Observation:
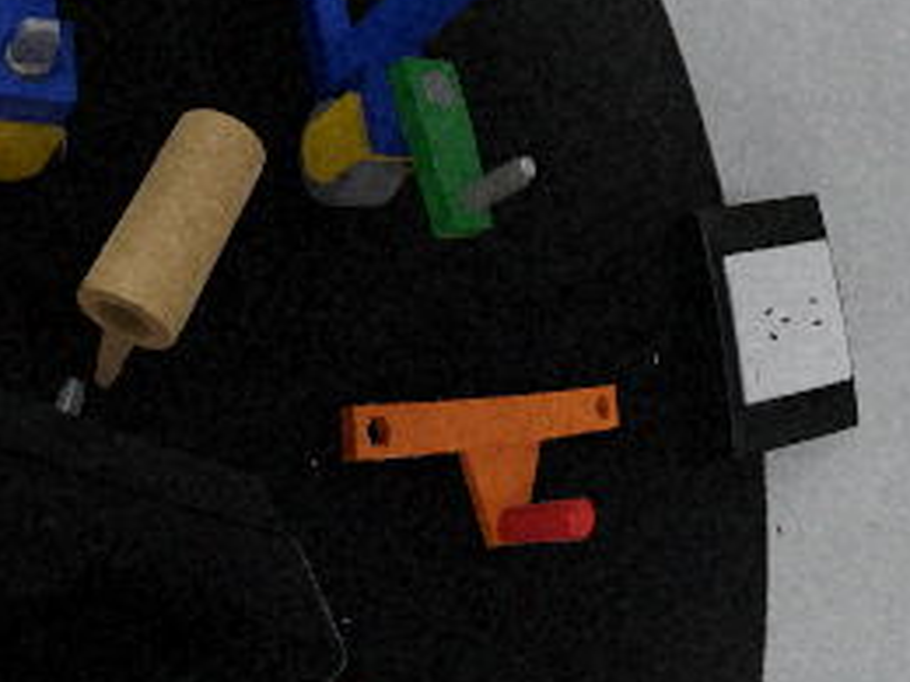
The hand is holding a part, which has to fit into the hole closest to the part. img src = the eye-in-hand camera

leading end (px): (76, 380)
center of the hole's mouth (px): (123, 320)
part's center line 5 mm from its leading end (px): (70, 398)
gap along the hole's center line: 18 mm
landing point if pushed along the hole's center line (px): (110, 322)
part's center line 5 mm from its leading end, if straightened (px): (66, 397)
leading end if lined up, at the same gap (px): (88, 380)
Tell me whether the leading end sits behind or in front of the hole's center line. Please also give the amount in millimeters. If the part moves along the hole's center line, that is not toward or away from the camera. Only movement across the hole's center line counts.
Unclear from this view: somewhere between 0 mm and 11 mm behind. I'd look again from closer, or from another side.
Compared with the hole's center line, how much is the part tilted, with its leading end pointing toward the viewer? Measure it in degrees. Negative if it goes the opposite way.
-2
